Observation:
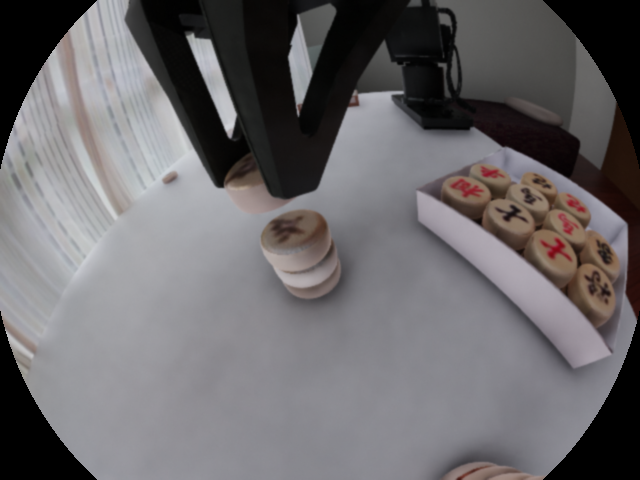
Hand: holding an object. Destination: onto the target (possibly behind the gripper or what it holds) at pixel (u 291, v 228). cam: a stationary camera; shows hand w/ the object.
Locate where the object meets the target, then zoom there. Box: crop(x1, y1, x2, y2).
crop(220, 140, 390, 310)
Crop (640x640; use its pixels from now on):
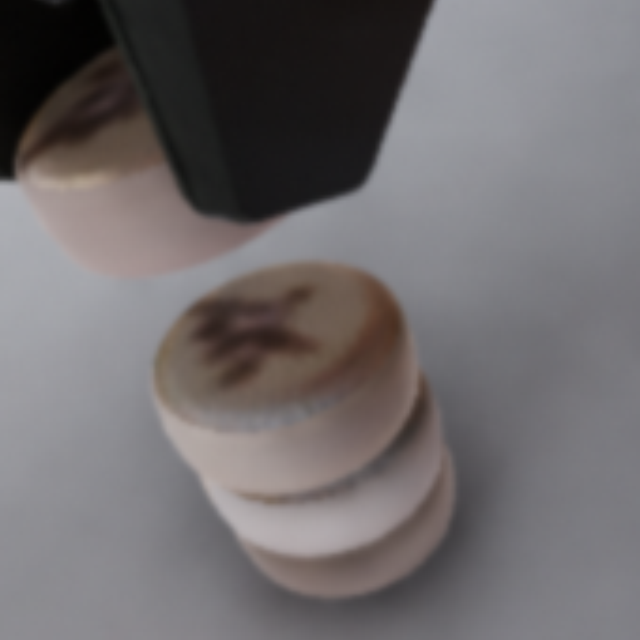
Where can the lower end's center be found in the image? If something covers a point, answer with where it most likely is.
(204,176)
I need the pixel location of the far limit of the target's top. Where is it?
(246,266)
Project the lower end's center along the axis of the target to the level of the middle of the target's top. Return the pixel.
(265,344)
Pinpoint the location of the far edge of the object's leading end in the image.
(181,114)
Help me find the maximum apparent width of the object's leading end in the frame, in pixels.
312 px
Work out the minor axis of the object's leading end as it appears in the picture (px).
156 px
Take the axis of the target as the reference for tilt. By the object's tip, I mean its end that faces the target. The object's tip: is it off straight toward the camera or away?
Away, by 4°.
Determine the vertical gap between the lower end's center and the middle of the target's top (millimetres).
18.9 mm
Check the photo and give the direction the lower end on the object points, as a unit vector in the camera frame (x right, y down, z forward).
[0.28, 0.62, 0.73]
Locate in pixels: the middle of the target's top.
(270,332)
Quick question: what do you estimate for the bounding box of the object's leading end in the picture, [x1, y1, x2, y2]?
[68, 87, 353, 288]
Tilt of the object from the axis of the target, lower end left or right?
right
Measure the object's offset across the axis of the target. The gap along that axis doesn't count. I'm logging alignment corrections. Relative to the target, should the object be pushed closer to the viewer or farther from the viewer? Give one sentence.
It should be pushed farther from the viewer.
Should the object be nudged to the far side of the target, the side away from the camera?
Yes
